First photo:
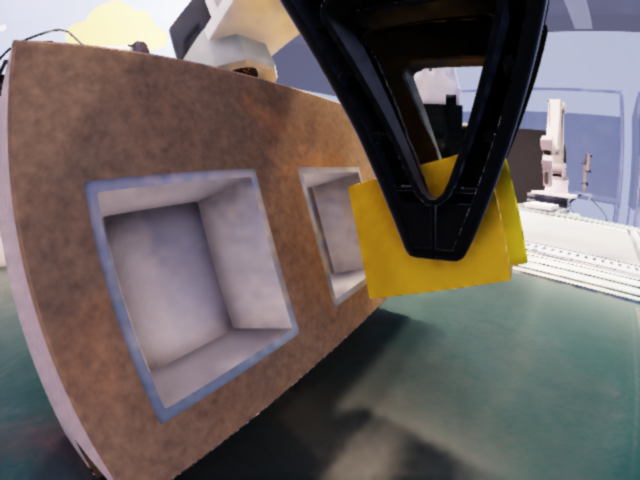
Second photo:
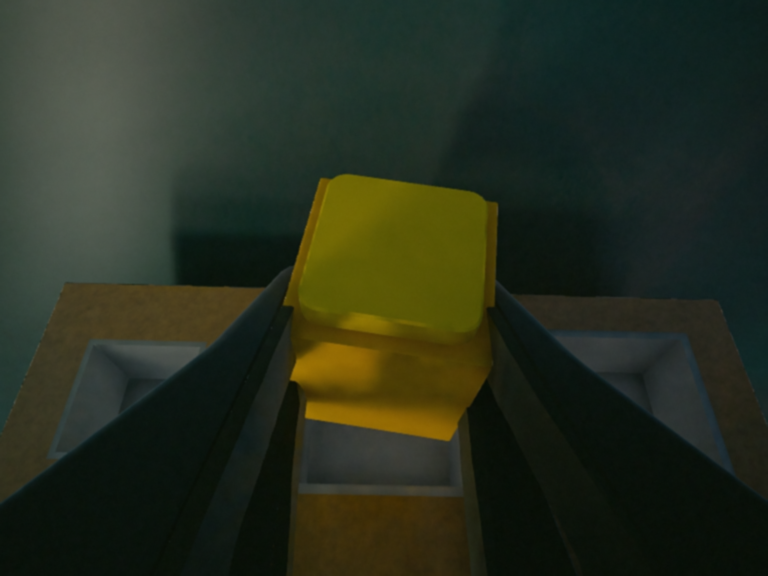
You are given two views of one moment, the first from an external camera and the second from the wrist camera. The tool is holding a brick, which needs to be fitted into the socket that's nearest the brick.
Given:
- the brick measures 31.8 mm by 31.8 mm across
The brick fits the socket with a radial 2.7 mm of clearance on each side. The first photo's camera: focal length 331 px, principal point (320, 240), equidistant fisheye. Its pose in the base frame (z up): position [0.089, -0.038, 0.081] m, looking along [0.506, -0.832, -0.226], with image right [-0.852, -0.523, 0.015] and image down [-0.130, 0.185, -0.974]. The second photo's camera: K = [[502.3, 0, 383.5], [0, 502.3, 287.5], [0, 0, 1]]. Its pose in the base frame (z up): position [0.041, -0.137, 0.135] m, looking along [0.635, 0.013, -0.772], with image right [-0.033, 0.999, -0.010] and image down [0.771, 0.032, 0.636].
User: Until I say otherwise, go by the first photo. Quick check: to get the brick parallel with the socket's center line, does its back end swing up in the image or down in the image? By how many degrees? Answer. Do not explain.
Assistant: 0°
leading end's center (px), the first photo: (381, 238)
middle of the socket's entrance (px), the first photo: (348, 226)
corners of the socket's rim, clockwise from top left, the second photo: (310, 330), (455, 333), (465, 486), (294, 483)
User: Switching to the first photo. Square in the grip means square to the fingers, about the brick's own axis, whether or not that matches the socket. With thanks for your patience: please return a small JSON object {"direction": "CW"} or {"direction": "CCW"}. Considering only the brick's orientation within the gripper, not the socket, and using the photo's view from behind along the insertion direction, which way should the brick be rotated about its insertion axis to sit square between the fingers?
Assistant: {"direction": "CCW"}
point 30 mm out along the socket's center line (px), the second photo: (385, 346)
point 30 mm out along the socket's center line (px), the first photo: (436, 206)
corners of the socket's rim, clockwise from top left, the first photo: (302, 174), (358, 172), (382, 266), (336, 299)
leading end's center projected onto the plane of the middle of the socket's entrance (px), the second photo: (383, 378)
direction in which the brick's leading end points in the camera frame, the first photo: [-0.80, 0.18, 0.57]
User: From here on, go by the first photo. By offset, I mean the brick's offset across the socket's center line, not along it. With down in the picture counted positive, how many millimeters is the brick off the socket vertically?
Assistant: 6.1 mm
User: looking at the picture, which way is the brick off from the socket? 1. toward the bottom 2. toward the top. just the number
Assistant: 1
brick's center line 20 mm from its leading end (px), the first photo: (442, 226)
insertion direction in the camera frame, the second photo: [-0.03, 0.53, 0.84]
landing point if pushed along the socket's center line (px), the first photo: (352, 244)
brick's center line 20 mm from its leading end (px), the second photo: (390, 317)
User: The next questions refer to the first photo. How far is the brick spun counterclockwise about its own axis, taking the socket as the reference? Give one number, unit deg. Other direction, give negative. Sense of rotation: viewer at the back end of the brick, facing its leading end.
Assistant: -8
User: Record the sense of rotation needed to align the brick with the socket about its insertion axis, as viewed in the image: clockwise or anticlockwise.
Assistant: anticlockwise
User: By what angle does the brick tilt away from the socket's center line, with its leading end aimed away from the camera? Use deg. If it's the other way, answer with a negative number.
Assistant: 1
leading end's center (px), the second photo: (385, 359)
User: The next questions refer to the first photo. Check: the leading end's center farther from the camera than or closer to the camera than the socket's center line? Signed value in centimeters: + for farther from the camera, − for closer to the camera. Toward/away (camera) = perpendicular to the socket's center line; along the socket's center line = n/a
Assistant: 0.01
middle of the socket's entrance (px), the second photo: (381, 402)
